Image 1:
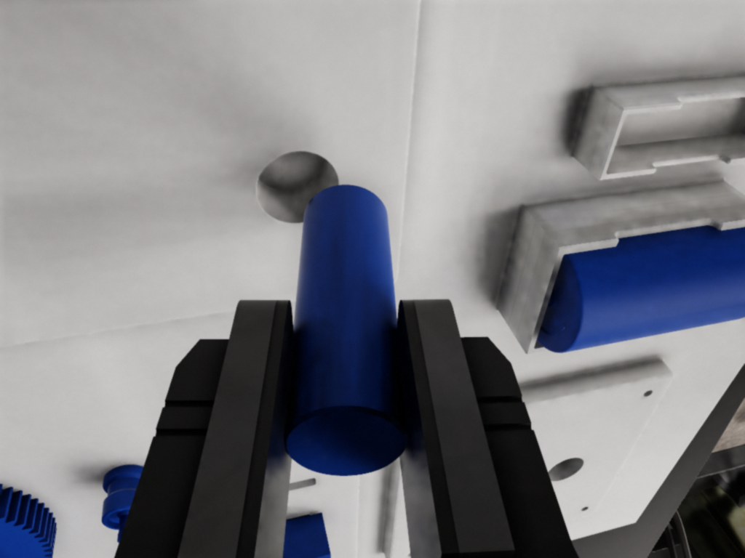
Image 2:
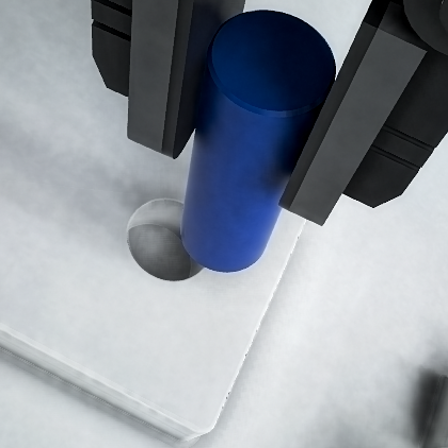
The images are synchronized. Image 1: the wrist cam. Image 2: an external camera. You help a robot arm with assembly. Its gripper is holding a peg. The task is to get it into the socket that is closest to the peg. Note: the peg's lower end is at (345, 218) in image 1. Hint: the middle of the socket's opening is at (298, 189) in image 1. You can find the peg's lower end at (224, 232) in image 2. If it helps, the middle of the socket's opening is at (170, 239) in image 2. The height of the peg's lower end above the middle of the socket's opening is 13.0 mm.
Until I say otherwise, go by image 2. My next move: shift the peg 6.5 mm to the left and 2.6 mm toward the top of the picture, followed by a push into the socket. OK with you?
No. Swing the peg's tail end 13° to the right and 4° toward the bottom of the picture, pivoting on its leading end. Then make that move, and slide it straight in.

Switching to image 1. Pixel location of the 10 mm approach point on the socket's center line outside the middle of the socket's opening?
(306, 215)

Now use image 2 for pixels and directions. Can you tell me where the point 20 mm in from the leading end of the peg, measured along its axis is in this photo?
(239, 177)

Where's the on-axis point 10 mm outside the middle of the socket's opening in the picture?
(185, 220)

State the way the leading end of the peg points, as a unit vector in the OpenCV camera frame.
[-0.15, 0.37, 0.92]

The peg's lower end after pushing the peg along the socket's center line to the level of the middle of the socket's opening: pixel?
(201, 256)

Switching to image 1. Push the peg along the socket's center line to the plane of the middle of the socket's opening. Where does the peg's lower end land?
(331, 184)

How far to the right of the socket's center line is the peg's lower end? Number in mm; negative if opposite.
6.8

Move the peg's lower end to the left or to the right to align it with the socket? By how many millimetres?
left, 6.8 mm
